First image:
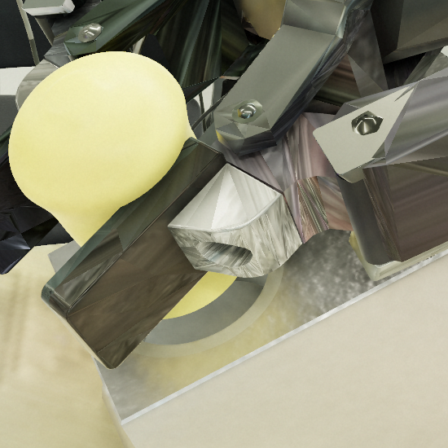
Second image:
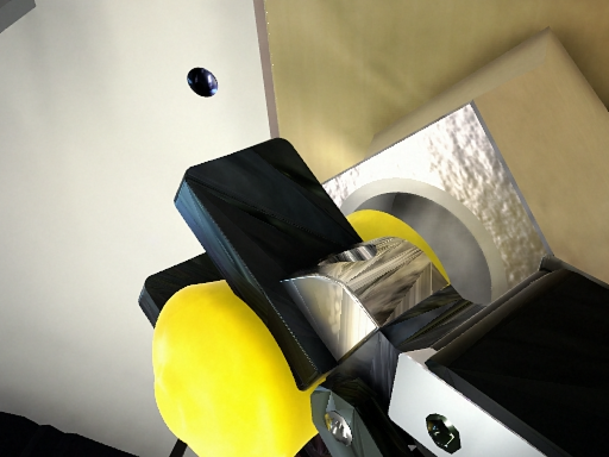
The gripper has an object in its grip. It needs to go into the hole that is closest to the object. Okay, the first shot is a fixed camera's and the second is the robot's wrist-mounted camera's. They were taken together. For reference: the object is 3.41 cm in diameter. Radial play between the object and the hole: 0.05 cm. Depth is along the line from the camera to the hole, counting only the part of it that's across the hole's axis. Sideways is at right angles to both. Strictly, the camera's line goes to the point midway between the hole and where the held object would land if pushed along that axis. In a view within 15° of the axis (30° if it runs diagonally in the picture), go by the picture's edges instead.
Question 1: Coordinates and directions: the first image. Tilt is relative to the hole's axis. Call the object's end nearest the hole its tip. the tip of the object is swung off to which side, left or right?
right

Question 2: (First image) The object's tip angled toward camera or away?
away

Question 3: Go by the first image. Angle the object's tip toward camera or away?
toward

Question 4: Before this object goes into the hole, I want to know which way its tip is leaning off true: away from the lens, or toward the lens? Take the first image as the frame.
Away from the lens
